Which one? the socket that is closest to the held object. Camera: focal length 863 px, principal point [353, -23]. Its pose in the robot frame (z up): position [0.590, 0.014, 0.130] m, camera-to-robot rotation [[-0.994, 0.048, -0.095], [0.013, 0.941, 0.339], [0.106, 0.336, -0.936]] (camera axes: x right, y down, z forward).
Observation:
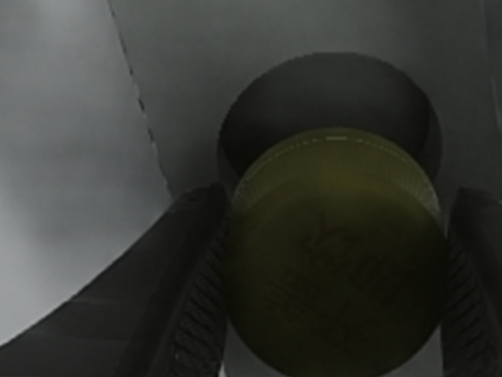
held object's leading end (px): [334, 227]
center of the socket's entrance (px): [330, 155]
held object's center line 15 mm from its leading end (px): [336, 280]
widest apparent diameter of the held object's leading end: 212 px
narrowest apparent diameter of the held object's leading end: 196 px
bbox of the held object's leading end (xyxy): [228, 126, 440, 323]
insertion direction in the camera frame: [-0.11, -0.34, 0.94]
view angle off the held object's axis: 26°
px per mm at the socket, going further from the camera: 5.7
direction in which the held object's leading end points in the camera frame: [-0.04, -0.18, 0.98]
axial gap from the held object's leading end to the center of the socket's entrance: 6.7 mm
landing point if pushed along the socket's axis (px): [331, 200]
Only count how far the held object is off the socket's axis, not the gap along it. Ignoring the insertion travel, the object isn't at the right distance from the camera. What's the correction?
Bring it closer to the camera.
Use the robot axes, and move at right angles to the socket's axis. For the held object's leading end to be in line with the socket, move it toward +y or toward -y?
-y
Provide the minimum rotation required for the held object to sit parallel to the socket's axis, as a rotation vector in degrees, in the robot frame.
[-10, -4, 0]
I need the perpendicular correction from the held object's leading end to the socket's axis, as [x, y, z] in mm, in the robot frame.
[-0.2, -8.1, 0.0]
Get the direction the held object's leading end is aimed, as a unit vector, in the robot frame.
[-0.06, 0.17, -0.98]
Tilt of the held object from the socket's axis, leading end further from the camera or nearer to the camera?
further
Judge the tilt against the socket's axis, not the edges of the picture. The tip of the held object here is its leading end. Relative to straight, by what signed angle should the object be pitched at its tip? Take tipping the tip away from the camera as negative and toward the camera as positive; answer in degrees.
+10°
